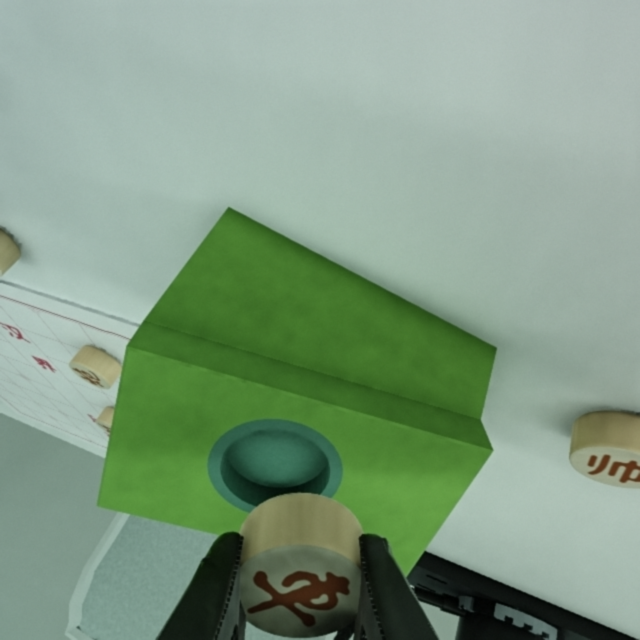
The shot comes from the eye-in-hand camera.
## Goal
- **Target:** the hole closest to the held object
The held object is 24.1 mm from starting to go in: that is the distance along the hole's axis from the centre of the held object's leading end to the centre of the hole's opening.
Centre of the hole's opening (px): (275, 471)
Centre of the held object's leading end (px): (301, 537)
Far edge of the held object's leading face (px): (297, 580)
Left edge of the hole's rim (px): (219, 467)
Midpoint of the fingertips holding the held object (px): (300, 556)
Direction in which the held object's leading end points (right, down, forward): [0.00, -0.42, 0.91]
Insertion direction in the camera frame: [0.01, -0.48, 0.88]
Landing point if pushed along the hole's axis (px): (306, 451)
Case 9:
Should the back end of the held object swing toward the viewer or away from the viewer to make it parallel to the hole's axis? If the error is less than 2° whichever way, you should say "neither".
Away
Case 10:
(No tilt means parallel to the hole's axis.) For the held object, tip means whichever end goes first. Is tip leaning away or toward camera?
away
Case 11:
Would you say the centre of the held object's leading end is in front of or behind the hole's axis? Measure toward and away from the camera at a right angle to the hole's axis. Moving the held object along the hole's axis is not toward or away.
In front
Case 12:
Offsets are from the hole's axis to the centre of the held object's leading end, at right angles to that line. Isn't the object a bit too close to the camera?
Yes
